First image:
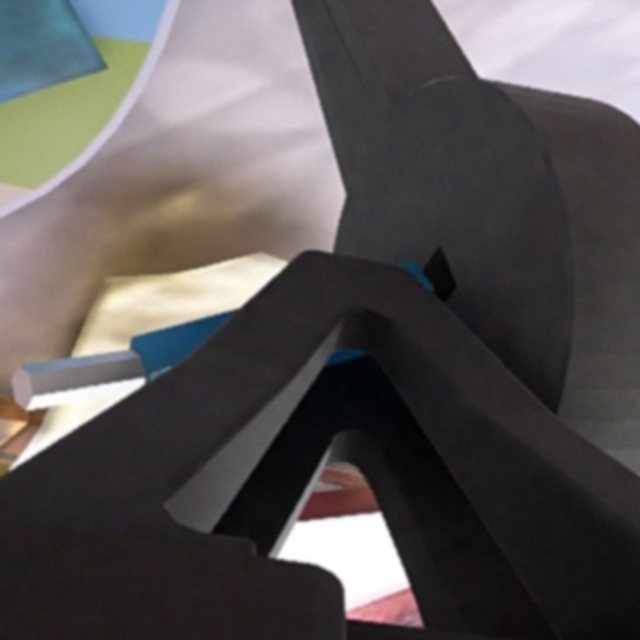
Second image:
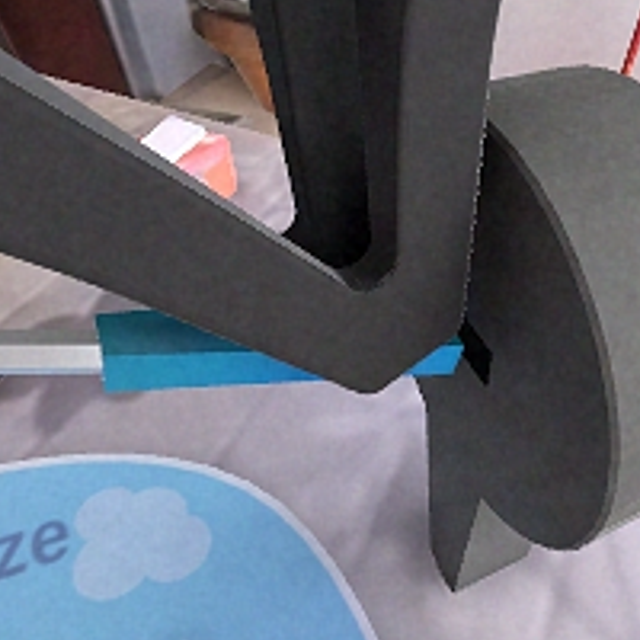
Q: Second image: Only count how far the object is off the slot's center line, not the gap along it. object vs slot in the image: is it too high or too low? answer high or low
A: high
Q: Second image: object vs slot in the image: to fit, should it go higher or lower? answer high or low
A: low
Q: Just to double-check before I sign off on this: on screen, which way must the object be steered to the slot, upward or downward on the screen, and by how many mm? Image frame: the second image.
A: Downward, 2 mm
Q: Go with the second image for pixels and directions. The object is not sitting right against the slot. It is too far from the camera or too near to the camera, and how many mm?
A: Too near to the camera, by 1 mm.
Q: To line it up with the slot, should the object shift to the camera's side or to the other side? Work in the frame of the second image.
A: the other side
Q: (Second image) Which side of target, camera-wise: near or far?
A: Near.
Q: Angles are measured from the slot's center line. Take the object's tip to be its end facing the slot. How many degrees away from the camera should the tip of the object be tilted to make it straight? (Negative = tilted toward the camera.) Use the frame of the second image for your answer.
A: -12°
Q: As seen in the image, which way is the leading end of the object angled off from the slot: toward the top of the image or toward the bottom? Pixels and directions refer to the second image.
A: bottom
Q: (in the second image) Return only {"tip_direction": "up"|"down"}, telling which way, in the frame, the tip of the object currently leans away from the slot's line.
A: {"tip_direction": "down"}
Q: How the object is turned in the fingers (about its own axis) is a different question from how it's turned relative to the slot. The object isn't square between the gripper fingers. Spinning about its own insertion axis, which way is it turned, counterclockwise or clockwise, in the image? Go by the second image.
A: clockwise
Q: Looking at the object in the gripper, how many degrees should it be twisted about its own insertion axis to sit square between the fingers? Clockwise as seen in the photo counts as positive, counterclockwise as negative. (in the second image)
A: -13°
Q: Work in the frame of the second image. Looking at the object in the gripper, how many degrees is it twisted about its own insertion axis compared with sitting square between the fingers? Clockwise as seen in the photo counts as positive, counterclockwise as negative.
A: 13°
